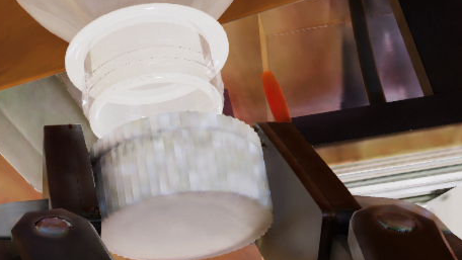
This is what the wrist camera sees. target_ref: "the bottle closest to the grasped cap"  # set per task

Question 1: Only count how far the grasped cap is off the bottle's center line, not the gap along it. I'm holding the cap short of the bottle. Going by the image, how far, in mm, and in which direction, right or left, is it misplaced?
1.8 mm, right
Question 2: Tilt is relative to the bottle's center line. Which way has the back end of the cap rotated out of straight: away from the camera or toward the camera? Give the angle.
Away from the camera, 2°
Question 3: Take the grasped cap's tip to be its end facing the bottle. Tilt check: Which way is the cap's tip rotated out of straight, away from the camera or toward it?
The tip is rotated 2° toward the camera.
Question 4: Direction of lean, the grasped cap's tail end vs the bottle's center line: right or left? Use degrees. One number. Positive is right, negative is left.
0
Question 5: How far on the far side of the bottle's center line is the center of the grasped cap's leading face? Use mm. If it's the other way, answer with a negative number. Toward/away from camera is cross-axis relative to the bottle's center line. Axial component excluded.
-5.2
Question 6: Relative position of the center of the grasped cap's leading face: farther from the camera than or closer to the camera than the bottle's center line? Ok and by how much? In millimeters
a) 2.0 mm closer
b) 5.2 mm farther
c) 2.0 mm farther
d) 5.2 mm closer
d
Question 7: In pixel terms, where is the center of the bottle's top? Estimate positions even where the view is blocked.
[155, 117]
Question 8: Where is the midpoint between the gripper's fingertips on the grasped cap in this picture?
[163, 171]
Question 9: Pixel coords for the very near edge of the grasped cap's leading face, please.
[165, 110]
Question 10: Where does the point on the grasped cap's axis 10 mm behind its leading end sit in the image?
[180, 205]
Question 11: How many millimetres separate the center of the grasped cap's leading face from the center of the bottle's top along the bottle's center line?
11.4 mm
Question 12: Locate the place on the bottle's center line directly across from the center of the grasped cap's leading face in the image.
[163, 169]
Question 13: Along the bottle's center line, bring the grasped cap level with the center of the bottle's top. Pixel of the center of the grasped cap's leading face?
[163, 100]
